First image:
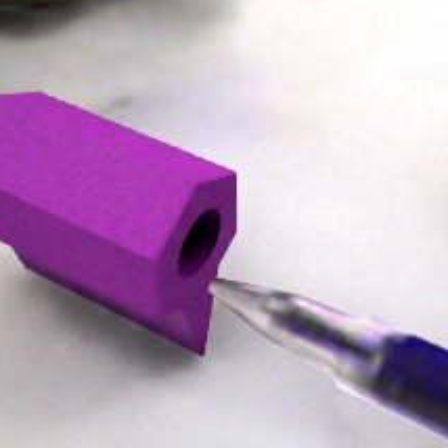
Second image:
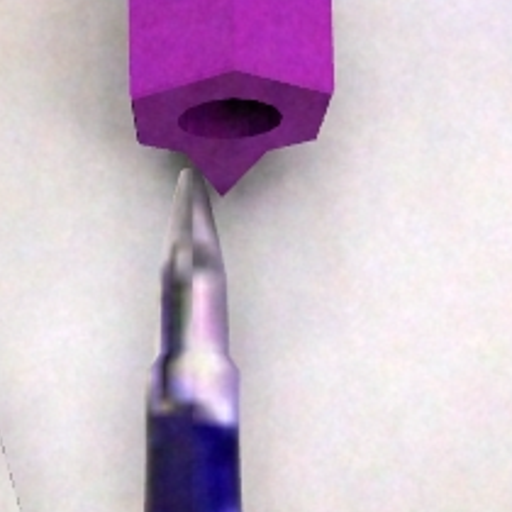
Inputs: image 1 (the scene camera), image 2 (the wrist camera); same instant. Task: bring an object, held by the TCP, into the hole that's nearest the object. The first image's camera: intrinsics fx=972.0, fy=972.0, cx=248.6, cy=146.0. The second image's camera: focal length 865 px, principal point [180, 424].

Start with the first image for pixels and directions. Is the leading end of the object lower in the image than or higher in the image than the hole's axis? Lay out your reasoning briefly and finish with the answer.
Leading end at [212, 285], hole at [199, 244]
Gap along the axis ≈ 5.8 mm
Pushed straight in, it lands at [183, 271]
Its miss has a component of 30.8 px down in the image
Scale that way ≈ 6.01 px/mm
Offset = 30.8 / 6.01 = 5.1 mm
So: lower
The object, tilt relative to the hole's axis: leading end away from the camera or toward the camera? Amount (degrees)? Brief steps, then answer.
If it were straight, the object would be seen about 68° from end-on
It's seen about 67° from end-on
Its back end leans 68 - 67 = 1° toward the camera, so its leading end points away from the camera
So: away, 1°
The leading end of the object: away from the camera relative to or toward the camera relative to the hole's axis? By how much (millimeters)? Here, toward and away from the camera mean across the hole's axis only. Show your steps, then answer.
The first image: leading end at [212, 285], hole at [199, 244]
The second image: leading end at [191, 171], hole at [229, 121]
Let g be the gap along the axis, d the offset away from the first image's camera, and s the offset downward in the first image
s ≈ 5.1 mm
In the first image it looks 4.7 mm out along the axis: 0.92 g + 0.4 d - 0.01 s = 4.7
In the second image it looks -5.1 mm across the axis (right is positive): 0.57 d - 0.82 s = -5.1
Solving: g = 5.9 mm, d = -1.6 mm
So: toward, 1.6 mm
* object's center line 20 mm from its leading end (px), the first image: [320, 334]
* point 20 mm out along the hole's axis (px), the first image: [303, 291]
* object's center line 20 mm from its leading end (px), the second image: [193, 323]
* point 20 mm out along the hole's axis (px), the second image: [233, 275]
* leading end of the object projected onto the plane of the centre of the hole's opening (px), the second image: [190, 127]
